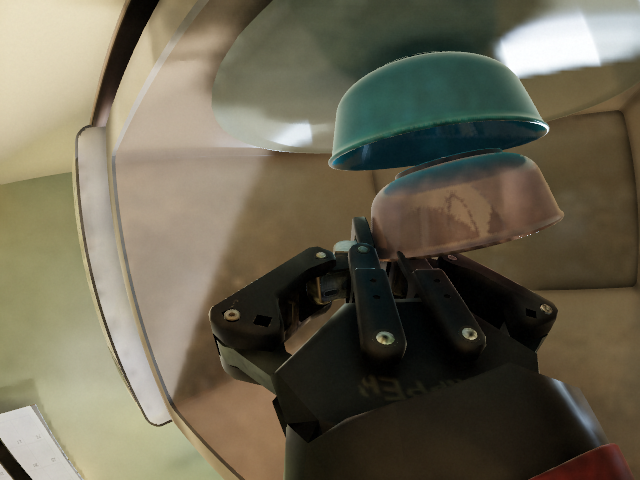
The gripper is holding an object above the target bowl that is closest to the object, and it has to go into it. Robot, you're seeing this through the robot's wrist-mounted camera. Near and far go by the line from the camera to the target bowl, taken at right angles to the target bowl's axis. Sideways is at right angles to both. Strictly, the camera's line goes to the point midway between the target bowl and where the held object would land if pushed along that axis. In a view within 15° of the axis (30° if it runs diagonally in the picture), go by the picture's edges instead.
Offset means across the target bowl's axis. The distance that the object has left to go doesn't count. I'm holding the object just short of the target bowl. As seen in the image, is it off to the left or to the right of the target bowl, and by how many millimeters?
To the right, 3.5 mm
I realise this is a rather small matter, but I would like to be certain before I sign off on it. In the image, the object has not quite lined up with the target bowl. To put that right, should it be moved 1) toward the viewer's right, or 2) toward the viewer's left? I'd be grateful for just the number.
2
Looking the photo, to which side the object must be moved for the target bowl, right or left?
Left
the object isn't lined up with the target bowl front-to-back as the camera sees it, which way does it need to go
forward, toward the camera
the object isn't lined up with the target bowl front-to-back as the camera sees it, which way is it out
back, away from the camera
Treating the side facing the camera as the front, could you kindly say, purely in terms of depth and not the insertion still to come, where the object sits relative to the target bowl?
Behind it
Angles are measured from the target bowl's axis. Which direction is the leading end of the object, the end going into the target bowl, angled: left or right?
left
